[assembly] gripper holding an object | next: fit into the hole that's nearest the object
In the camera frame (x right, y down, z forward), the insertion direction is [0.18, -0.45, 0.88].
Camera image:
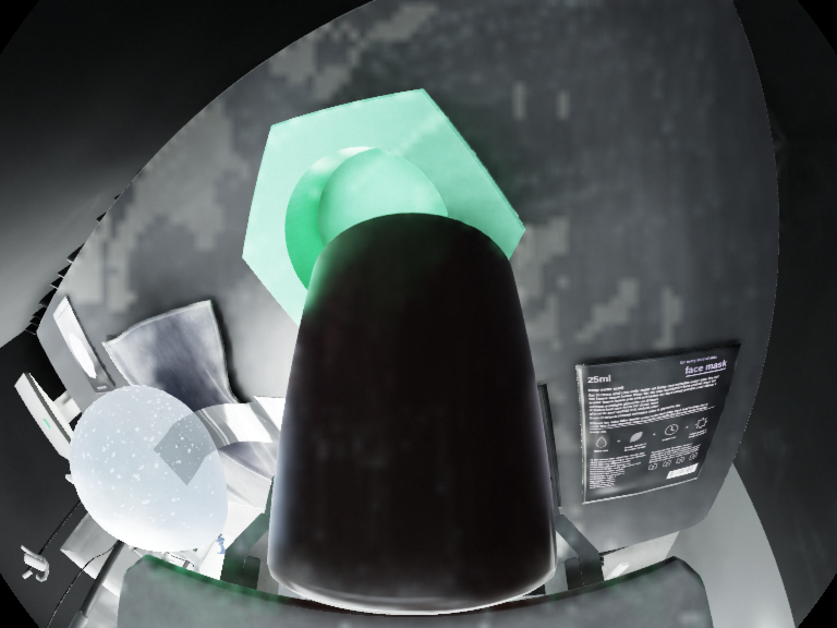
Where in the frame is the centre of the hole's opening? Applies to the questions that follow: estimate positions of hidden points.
(361, 241)

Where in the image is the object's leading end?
(413, 294)

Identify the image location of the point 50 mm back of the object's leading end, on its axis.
(412, 414)

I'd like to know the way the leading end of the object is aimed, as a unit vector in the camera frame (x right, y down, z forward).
[-0.01, -0.81, 0.58]

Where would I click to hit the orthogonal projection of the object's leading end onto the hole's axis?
(344, 254)

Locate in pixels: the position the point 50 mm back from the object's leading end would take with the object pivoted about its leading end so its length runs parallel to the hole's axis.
(377, 366)

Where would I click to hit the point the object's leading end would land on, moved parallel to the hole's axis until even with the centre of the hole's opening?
(422, 276)

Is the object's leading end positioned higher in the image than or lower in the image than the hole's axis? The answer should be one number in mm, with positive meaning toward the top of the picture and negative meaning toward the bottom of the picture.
-15.8

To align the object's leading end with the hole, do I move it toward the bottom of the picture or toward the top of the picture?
Up

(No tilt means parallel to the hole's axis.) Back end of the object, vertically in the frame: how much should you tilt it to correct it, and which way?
28°, up

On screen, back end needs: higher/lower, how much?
Higher, 28°

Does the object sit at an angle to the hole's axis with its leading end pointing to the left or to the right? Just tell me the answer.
Left

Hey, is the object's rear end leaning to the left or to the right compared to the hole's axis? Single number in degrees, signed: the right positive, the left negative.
10

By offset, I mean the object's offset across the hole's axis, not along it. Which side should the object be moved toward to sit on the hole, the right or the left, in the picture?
left
